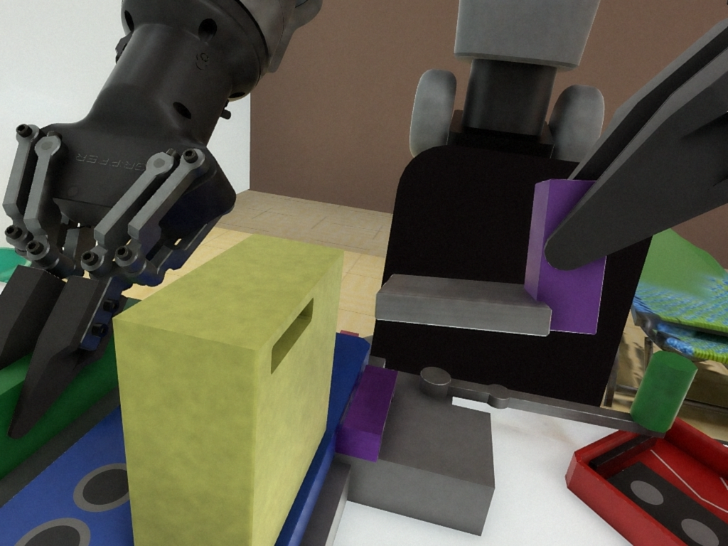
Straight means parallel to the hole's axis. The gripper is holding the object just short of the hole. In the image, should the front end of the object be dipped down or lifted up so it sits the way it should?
up
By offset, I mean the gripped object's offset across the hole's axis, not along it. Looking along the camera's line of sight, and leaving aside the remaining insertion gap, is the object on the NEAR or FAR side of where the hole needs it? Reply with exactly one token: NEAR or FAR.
NEAR
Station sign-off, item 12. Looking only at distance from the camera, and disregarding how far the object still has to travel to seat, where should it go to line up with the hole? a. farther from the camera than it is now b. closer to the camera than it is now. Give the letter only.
a
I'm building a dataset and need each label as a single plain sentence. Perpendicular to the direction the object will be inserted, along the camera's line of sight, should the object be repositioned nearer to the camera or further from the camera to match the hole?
It should be repositioned further from the camera.
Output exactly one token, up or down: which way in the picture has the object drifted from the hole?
up
